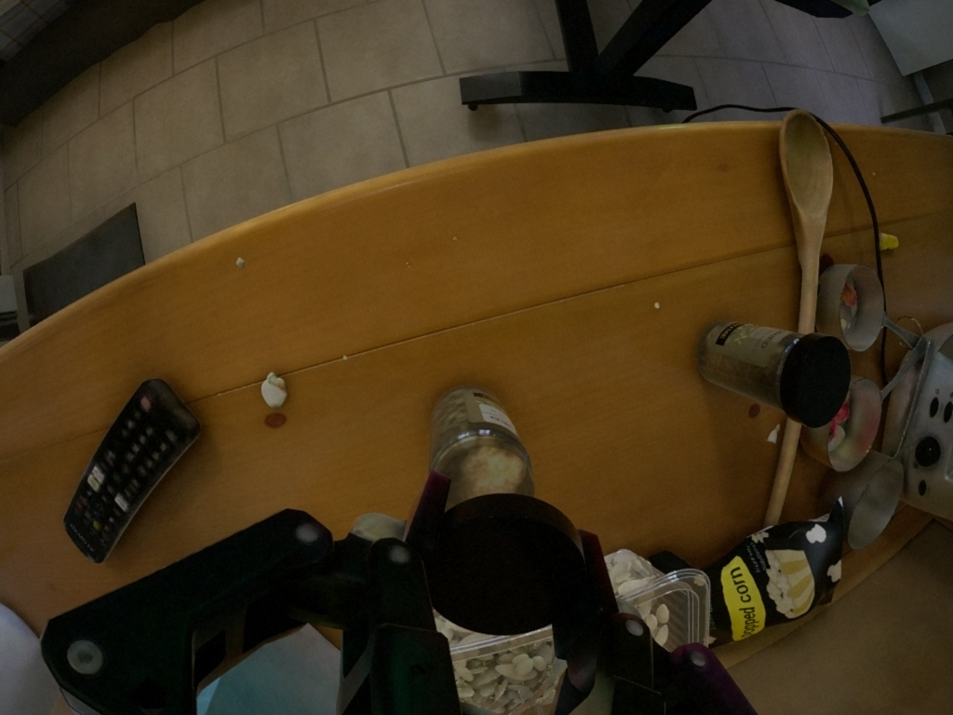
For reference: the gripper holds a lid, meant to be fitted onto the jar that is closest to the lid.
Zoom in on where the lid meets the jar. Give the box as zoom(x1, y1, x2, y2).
zoom(320, 380, 620, 680)
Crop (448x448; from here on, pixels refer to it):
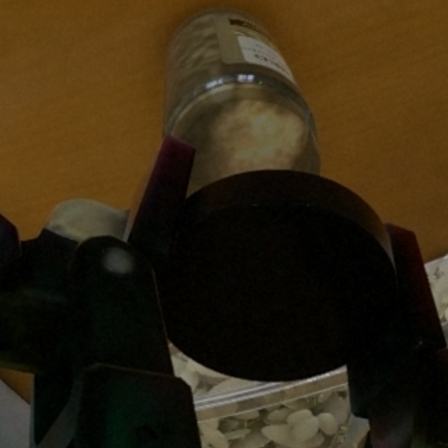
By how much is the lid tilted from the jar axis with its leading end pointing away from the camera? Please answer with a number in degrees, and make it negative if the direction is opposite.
-0.9
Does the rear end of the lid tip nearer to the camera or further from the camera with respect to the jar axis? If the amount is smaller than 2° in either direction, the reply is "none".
none
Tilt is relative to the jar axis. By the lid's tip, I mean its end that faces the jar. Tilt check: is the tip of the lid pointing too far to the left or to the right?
right
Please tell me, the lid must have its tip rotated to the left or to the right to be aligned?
To the left.
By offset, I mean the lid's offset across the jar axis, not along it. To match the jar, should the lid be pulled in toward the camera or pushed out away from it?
Pulled in
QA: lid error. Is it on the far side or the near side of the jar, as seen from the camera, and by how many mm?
Far side, 1.5 mm
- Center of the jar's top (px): [245, 170]
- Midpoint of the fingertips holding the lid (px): [272, 215]
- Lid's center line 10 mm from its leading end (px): [273, 302]
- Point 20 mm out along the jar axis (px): [256, 215]
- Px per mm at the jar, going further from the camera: 3.7
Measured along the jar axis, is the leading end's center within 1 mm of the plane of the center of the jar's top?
No
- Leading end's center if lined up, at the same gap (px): [267, 261]
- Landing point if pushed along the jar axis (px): [251, 175]
